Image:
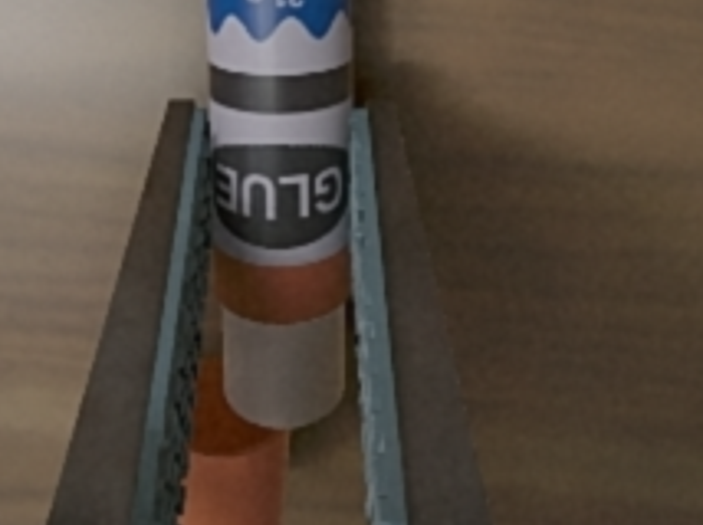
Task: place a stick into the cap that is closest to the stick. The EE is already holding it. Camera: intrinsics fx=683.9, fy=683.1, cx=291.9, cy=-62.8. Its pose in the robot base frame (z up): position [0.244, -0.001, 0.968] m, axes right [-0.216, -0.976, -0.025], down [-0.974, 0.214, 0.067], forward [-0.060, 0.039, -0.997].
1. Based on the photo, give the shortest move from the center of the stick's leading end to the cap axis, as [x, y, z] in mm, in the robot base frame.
[3.2, 10.6, -1.2]

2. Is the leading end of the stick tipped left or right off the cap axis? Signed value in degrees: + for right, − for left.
5

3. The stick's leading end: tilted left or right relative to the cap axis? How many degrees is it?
Right, 5°

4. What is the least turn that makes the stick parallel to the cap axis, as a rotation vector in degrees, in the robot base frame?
[0, 1, -5]

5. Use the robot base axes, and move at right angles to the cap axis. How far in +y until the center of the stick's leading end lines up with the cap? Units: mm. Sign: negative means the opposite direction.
10.6

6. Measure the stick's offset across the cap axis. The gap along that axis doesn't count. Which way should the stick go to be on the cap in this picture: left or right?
left

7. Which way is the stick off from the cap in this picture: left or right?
right

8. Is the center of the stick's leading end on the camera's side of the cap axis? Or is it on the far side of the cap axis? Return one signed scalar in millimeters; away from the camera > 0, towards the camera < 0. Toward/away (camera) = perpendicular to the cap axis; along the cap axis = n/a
-1.5

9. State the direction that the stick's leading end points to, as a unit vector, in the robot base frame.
[-0.98, 0.21, -0.01]

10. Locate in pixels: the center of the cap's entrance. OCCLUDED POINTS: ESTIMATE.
(224, 401)

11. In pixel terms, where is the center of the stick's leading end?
(284, 381)

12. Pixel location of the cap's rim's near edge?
(218, 451)

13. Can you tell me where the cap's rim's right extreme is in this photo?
(285, 405)

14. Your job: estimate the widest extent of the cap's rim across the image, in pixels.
122 px

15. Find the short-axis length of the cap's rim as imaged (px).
90 px

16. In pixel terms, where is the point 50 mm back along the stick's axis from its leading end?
(281, 126)

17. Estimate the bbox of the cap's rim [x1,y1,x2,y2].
[163, 360, 283, 451]

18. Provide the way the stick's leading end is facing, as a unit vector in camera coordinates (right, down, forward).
[0.01, 1.00, 0.08]

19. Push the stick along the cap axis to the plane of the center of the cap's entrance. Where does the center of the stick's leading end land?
(281, 411)

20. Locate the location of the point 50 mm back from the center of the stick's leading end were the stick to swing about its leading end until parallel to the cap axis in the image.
(303, 125)
